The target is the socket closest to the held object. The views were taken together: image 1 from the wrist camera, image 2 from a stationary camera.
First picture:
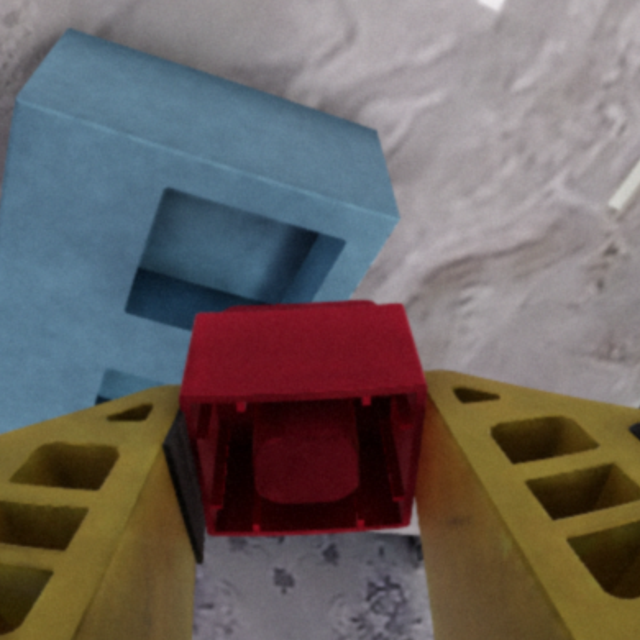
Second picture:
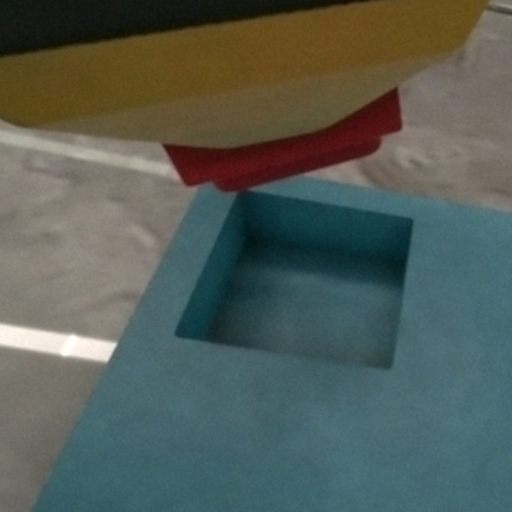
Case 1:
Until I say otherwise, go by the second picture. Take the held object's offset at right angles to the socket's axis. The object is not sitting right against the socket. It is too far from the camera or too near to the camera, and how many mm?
Too far from the camera, by 13.6 mm.
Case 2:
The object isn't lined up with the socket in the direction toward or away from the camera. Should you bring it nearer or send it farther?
Nearer
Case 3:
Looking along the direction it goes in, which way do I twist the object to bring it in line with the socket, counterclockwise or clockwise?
Twist it 24° clockwise.
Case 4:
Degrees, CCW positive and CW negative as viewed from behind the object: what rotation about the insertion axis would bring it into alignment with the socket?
-24°
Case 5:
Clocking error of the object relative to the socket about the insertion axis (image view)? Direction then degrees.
CCW 24 deg
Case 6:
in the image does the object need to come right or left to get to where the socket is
right
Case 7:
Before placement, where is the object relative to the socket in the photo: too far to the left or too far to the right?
It's too far to the left.
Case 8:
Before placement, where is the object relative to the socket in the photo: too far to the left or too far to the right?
It's too far to the left.
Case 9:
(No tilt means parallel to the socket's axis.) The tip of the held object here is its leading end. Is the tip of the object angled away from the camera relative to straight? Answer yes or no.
yes
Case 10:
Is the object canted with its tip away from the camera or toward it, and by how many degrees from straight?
Tip away from the camera, 2°
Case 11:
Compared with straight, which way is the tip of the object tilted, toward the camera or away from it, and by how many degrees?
Away from the camera, 2°
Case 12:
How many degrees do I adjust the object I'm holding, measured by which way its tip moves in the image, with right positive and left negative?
-12°
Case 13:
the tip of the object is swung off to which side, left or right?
right
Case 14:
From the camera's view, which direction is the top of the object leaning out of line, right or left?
Left
